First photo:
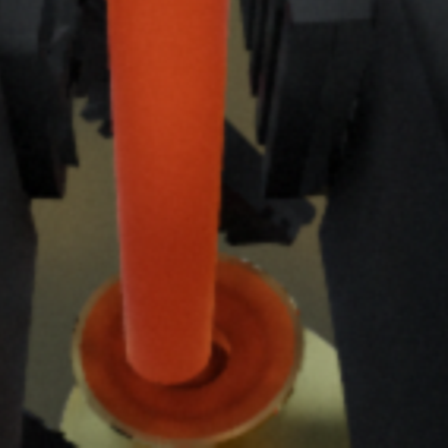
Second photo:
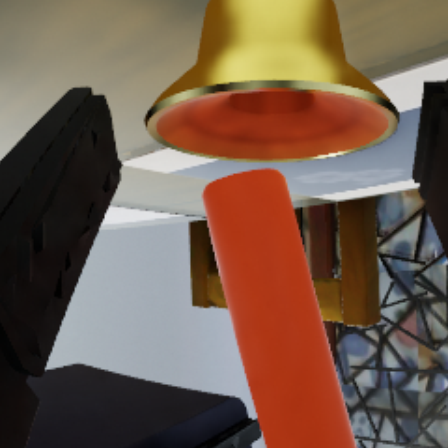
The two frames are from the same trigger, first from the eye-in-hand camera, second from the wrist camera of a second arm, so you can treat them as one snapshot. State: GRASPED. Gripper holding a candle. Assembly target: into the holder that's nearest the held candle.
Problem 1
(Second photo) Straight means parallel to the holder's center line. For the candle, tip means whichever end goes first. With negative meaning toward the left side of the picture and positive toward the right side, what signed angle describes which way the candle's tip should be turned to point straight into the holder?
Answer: +13°

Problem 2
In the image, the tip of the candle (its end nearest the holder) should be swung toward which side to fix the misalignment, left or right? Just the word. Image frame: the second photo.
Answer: right

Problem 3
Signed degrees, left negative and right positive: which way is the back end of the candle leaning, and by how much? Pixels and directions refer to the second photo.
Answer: +13°

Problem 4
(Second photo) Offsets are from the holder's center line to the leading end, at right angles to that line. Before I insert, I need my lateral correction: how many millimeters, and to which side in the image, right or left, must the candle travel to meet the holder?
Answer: 4 mm, right

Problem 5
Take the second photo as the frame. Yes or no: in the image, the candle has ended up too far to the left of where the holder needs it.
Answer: Yes

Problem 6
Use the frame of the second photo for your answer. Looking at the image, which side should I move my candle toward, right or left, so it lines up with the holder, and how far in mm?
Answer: Right, 4 mm
